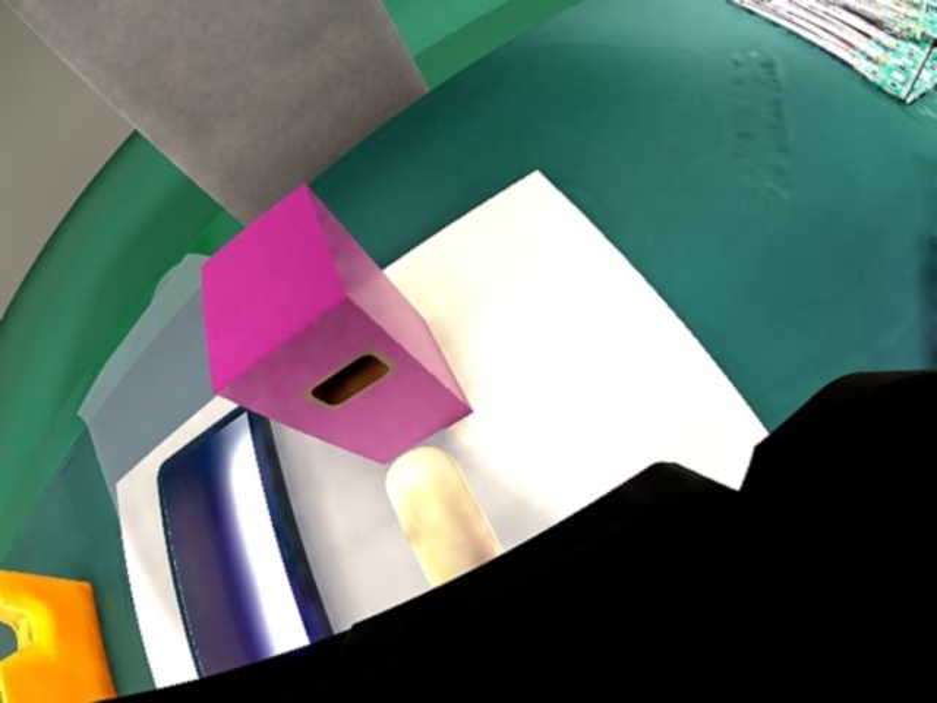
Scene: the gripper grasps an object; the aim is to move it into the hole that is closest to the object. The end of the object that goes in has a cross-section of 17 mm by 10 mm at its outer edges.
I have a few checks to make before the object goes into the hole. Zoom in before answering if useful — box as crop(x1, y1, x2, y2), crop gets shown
crop(260, 320, 640, 700)
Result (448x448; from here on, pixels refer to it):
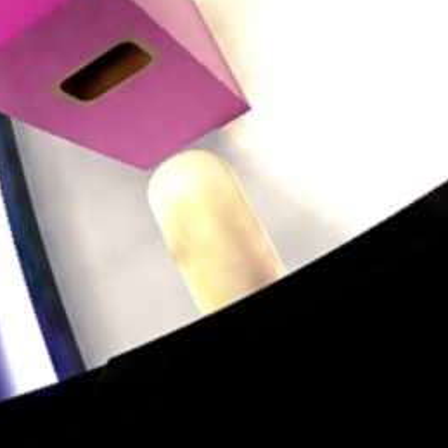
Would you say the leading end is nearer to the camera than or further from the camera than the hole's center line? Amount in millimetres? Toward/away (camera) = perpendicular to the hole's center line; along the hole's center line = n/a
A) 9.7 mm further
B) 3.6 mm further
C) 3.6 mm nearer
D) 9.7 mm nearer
B
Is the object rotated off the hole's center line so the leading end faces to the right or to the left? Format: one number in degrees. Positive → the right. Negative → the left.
-0.6
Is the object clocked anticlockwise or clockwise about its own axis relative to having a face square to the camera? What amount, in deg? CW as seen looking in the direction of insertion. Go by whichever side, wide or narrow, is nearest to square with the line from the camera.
Anticlockwise, 12.6 degrees
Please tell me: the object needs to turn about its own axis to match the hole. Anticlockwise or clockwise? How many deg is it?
Anticlockwise, 5.4 degrees
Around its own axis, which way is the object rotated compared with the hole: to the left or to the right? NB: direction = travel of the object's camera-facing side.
Right
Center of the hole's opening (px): (105, 73)
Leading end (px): (179, 159)
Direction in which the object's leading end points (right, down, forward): [-0.44, -0.74, 0.51]
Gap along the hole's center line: 22.9 mm
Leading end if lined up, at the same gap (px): (142, 167)
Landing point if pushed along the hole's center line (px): (139, 69)
